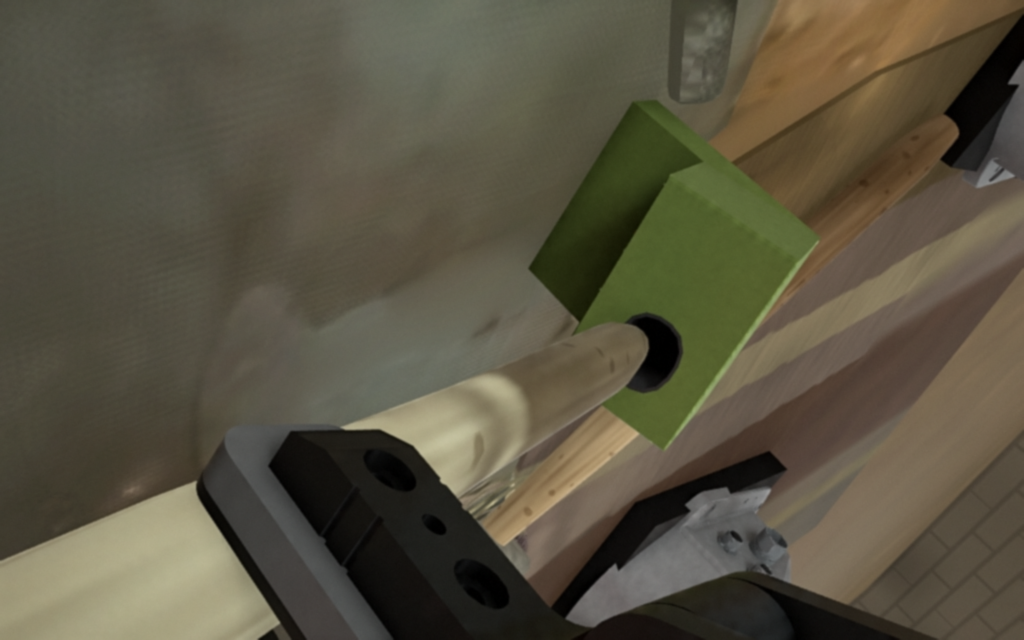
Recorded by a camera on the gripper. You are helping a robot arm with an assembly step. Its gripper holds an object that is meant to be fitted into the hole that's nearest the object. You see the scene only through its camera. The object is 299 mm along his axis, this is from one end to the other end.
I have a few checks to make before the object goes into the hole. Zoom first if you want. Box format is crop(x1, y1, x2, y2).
crop(460, 250, 740, 530)
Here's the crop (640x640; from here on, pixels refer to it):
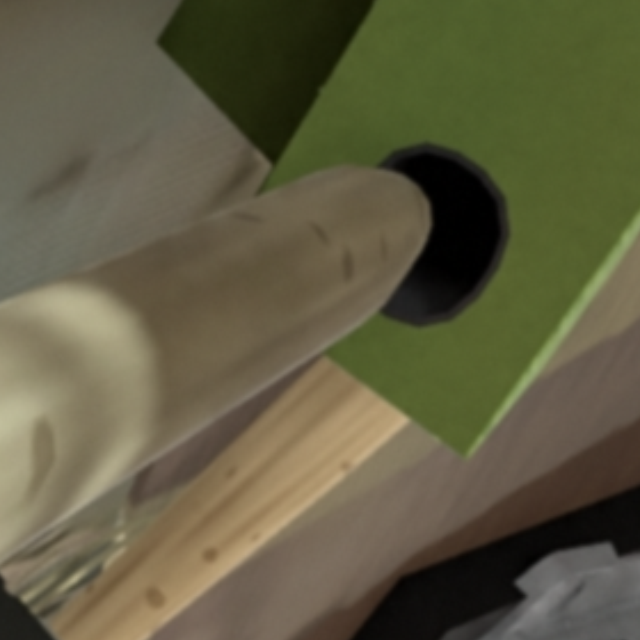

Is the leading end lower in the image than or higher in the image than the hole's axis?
Higher

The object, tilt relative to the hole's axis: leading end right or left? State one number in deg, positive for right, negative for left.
-4

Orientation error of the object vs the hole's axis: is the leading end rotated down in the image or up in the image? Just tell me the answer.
Down

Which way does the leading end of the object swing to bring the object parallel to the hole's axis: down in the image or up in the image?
Up

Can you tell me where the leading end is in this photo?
[376, 227]

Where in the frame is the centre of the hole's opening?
[422, 236]

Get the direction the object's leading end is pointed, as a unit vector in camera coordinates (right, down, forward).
[0.36, -0.11, 0.93]

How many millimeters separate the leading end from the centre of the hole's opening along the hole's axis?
3.7 mm

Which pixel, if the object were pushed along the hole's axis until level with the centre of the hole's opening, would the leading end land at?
[386, 220]
